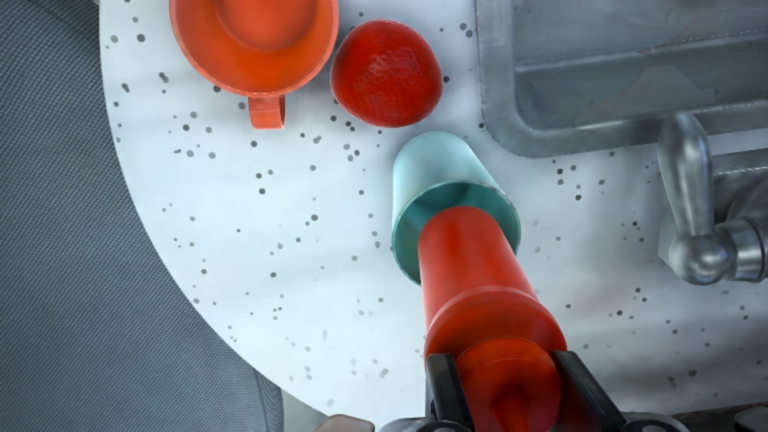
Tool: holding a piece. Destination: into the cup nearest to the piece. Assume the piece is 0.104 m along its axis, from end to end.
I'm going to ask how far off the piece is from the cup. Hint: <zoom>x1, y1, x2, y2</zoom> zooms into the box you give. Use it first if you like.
<zoom>270, 72, 630, 432</zoom>
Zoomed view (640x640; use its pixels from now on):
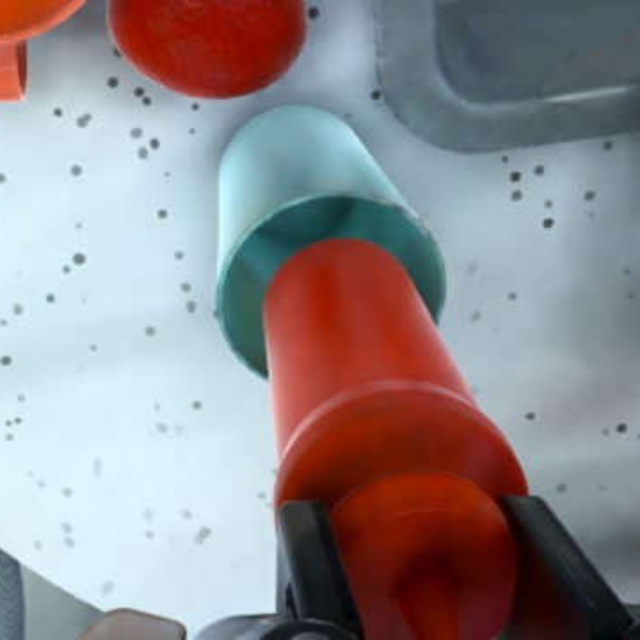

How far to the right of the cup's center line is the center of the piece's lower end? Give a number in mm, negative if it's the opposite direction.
+0.7

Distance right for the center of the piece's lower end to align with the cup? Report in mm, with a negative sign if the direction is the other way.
-0.7

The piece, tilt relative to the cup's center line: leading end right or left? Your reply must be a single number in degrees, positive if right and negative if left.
+1

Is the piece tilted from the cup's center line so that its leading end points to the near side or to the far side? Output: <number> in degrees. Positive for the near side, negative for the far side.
-4

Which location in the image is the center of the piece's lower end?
[338, 305]

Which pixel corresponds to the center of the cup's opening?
[331, 297]

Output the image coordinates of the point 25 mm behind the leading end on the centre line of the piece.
[355, 362]

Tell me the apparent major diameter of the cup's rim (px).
221

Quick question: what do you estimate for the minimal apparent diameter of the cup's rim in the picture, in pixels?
190

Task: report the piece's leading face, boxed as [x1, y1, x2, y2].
[262, 235, 413, 372]

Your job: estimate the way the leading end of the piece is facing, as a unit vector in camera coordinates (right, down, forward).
[-0.02, -0.39, 0.92]

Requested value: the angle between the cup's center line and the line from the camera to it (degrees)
30

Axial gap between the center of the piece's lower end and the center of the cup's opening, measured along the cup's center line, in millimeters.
3.6 mm

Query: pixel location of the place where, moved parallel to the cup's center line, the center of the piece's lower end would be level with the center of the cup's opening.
[335, 297]
